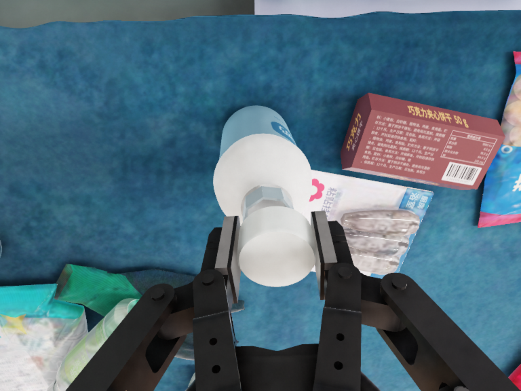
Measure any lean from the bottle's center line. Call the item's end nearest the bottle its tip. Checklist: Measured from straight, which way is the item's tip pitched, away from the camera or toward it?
The tip is pitched 6° toward the camera.
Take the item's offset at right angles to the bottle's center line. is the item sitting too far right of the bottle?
yes
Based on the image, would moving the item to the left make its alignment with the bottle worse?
No
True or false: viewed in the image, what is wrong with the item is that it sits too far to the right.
True
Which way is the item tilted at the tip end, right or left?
Right
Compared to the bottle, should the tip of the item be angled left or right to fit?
Left.
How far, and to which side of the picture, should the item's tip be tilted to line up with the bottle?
5° to the left
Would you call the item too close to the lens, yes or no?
Yes
